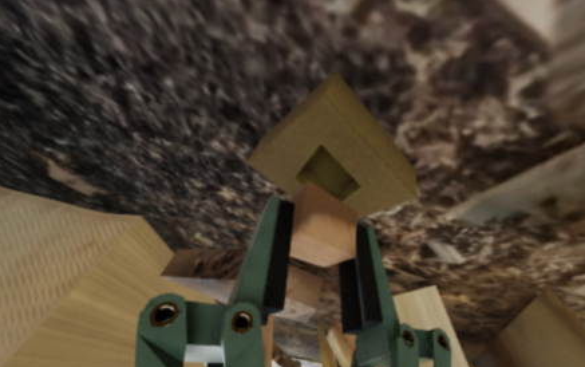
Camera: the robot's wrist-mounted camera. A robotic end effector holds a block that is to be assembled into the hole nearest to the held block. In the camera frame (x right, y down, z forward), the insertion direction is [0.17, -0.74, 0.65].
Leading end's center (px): (320,208)
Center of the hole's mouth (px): (327,180)
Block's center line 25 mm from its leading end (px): (314,251)
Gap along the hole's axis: 29.2 mm
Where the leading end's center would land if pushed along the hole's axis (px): (330,174)
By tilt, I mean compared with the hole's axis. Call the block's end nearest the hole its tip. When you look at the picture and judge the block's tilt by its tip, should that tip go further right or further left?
The tip should go further right.
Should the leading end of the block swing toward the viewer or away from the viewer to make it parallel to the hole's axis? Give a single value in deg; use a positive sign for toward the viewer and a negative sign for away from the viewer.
-8
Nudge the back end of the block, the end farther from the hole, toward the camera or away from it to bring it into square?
Toward the camera
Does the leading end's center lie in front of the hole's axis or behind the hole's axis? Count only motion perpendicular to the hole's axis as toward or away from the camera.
In front
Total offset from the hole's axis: 7.2 mm
